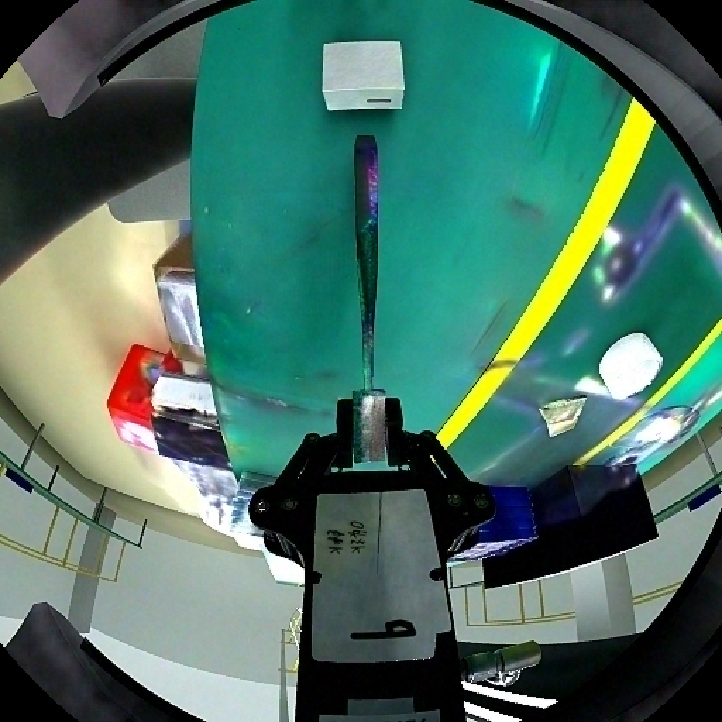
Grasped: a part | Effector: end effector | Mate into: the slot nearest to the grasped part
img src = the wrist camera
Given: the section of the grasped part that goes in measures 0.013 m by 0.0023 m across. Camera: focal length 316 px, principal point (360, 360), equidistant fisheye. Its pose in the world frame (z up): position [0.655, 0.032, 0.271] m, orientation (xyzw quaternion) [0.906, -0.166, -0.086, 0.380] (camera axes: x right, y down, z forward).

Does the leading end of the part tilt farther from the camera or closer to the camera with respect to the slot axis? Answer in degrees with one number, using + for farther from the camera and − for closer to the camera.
8
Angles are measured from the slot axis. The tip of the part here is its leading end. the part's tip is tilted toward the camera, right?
no
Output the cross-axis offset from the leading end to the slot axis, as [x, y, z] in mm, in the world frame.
[5.8, -10.2, -12.8]
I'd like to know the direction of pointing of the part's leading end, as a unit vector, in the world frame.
[0.26, 0.74, -0.63]
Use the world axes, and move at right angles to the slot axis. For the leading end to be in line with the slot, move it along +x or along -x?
+x
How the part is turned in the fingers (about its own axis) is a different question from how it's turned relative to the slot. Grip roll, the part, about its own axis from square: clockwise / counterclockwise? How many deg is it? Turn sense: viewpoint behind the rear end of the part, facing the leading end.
Unclear from this view: somewhere between 22° clockwise and 7° counterclockwise. A closer look or another angle would help.
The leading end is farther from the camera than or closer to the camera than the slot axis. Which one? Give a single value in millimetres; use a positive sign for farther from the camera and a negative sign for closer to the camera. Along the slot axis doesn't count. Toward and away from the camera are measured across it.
-15.0
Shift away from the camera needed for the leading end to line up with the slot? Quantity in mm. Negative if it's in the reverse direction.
15.0
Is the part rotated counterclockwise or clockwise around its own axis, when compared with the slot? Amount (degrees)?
Unclear from this view: probably between 25° clockwise and 4° counterclockwise. A closer look or another angle would help.
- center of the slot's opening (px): (379, 100)
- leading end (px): (365, 136)
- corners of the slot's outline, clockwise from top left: (366, 98), (391, 98), (390, 102), (367, 102)
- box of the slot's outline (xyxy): [366, 98, 391, 102]
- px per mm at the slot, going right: 1.6
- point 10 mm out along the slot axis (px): (379, 112)
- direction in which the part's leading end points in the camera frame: [-0.01, -0.99, -0.12]
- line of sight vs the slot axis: 57°
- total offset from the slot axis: 17.4 mm
